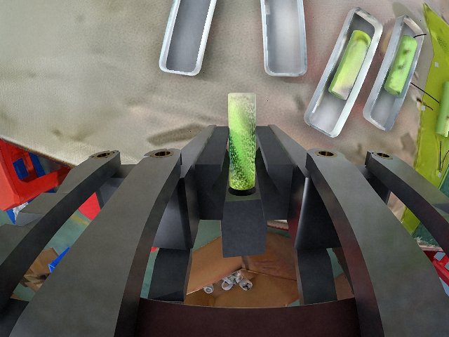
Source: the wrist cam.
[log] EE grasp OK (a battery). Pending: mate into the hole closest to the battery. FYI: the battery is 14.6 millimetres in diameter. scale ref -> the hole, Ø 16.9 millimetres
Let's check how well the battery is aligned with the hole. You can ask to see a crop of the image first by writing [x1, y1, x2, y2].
[170, 100, 300, 230]
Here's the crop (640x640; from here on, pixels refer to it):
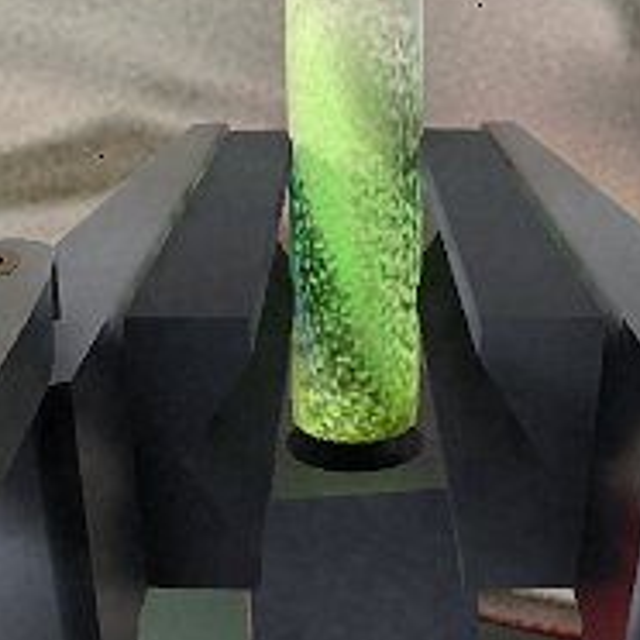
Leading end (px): x=354, y=420
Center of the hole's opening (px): x=355, y=440
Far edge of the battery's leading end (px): x=354, y=397
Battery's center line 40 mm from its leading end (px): x=355, y=77
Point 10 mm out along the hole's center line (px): x=354, y=364
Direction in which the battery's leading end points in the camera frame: [0.02, 0.95, 0.31]
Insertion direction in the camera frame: [0.04, 0.94, 0.35]
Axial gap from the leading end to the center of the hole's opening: 4.0 mm
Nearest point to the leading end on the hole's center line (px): x=355, y=410
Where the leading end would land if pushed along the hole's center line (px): x=354, y=450
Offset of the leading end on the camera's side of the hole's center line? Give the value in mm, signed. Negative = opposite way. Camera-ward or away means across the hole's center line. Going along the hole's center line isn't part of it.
2.7
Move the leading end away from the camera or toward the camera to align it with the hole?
Away
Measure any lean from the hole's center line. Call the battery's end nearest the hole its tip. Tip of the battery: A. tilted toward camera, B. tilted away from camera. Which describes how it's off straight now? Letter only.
A
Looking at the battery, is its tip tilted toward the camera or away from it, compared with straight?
toward
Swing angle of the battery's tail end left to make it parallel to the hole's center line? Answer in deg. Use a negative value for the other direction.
1
